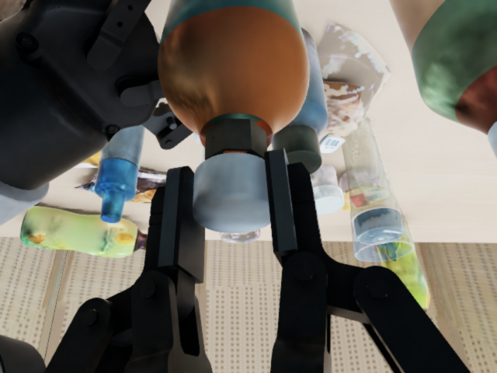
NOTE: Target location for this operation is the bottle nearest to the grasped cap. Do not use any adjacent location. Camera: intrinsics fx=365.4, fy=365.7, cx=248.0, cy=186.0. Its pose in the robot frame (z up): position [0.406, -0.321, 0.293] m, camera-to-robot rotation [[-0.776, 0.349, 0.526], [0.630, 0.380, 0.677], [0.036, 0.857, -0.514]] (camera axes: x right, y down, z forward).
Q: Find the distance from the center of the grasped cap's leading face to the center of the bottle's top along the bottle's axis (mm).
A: 1.9
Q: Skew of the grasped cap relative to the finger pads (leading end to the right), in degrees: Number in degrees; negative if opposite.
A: 0
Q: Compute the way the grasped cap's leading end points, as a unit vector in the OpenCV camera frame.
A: [-0.04, -0.85, 0.52]
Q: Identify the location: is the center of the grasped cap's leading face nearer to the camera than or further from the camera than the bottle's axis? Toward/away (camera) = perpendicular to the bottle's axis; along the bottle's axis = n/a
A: Further
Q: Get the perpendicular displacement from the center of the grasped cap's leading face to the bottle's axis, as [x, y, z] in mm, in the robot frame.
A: [-1.9, -1.4, 0.0]
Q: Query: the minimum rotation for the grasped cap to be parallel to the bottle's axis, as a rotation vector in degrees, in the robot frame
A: [0, 0, 0]
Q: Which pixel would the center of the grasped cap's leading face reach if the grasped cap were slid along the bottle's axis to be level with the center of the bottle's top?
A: (234, 170)
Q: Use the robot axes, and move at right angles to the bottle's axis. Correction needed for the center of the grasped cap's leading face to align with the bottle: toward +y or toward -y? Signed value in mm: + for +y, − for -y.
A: -1.4
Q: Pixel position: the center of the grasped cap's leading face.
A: (234, 175)
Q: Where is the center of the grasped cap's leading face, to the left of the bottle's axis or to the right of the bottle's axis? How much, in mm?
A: 0.5 mm left
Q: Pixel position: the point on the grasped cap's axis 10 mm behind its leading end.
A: (235, 198)
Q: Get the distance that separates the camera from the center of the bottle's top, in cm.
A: 13.4 cm
